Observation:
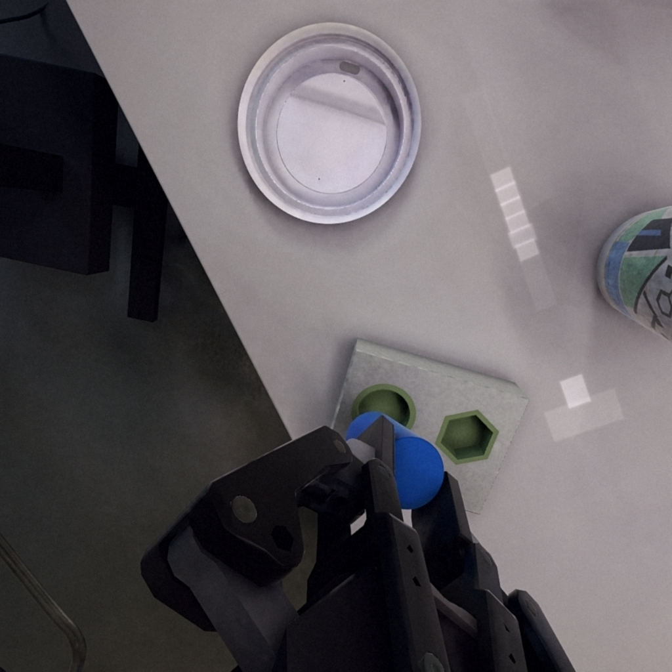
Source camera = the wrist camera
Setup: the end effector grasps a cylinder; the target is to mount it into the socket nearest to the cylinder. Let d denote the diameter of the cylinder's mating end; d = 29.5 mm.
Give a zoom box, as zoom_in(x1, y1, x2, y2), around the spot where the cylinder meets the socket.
zoom_in(280, 370, 510, 600)
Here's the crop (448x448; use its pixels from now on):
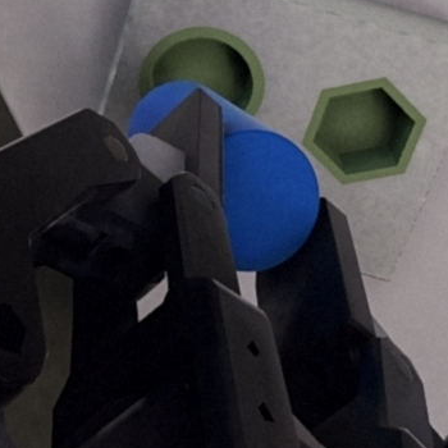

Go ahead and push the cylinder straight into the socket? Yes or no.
No. Tilt the cylinder's tail end 14° left and 15° away from the camera, pivoting on its leading end. Shift the cylinder 7 mm right and 7 mm towards the camera. Then push it straight in.
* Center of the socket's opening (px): (201, 85)
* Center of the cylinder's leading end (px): (179, 133)
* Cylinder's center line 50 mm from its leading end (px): (235, 187)
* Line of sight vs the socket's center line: 25°
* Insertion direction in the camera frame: [0.08, -0.25, 0.96]
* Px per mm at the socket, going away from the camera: 3.1
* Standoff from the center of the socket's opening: 17 mm
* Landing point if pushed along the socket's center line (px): (179, 105)
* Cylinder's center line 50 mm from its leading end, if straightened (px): (180, 244)
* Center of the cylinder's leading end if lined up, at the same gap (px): (202, 111)
